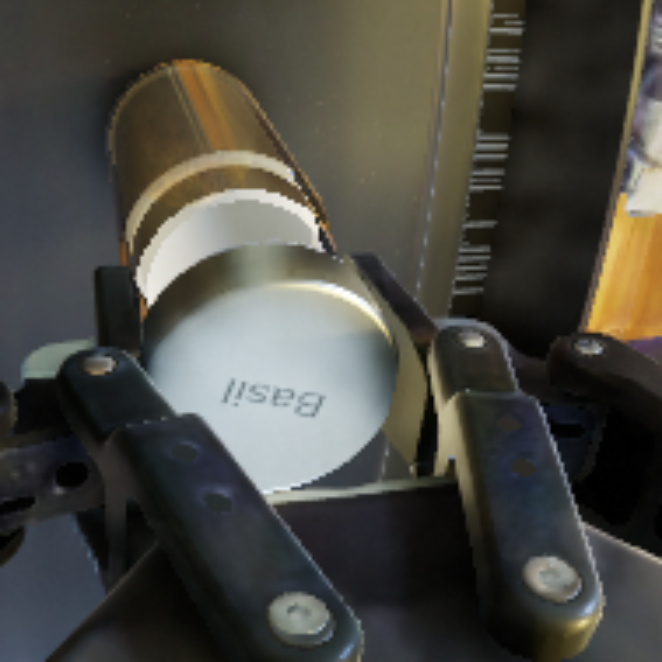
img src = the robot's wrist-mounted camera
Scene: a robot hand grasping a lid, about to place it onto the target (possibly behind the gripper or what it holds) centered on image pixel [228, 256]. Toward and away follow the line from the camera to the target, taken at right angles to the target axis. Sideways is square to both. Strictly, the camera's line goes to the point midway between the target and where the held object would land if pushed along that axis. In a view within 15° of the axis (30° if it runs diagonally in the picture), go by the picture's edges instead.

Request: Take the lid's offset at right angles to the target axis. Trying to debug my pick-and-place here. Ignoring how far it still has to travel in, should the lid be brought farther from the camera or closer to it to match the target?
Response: Closer
